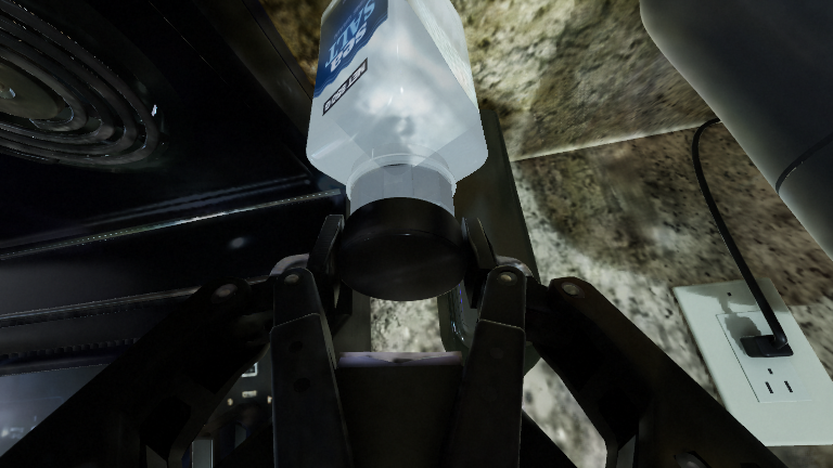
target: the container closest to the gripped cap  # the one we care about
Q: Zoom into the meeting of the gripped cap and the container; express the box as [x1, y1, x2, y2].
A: [260, 140, 480, 360]
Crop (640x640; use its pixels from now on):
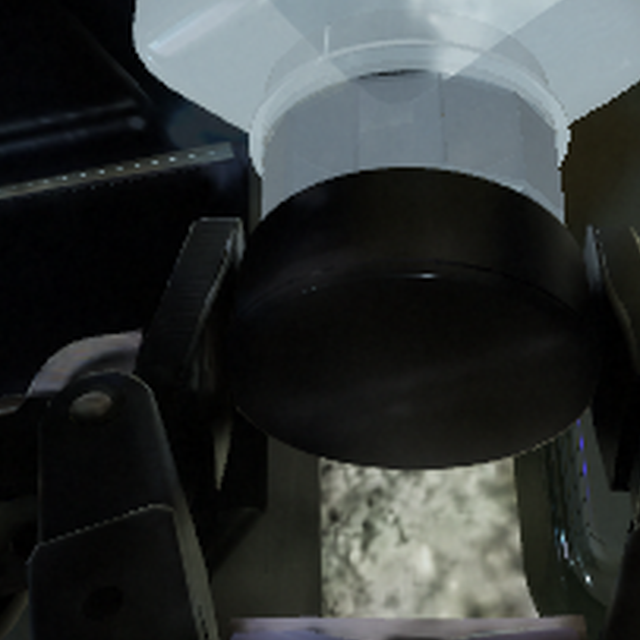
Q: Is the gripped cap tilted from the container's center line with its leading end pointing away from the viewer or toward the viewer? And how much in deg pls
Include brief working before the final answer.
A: Leading end at (415,288)
10 mm back along its center line: (414,341)
If it were straight, that would be at (419,347)
The difference has a component of 5.1 px toward the viewer
At about 2.22 px/mm, that's 5.1 / 2.22 = 2.3 mm
Its rear end leans asin(2.3 / 10) = 13° that way, so its leading end points away from the viewer
Answer: Away, 13°
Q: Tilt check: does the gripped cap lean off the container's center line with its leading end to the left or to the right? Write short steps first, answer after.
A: Leading end at (415,288)
10 mm back along its center line: (414,341)
If it were straight, that would be at (419,347)
The difference has a component of 3.8 px to the left
At about 6.51 px/mm, that's 3.8 / 6.51 = 0.6 mm
Its rear end leans asin(0.6 / 10) = 3° that way, so its leading end points to the right
Answer: Right
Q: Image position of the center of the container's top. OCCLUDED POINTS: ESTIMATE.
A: (416,245)
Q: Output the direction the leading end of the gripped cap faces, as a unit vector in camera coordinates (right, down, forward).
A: [-0.01, -0.79, 0.62]
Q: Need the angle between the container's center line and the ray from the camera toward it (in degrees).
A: 63°
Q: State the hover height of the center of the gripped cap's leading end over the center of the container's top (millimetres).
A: 7.7 mm
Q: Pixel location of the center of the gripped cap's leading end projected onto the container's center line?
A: (418,288)
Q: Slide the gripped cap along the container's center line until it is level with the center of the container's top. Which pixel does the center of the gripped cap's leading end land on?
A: (413,246)
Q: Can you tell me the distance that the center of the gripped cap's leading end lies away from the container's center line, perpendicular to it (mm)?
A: 0.5 mm
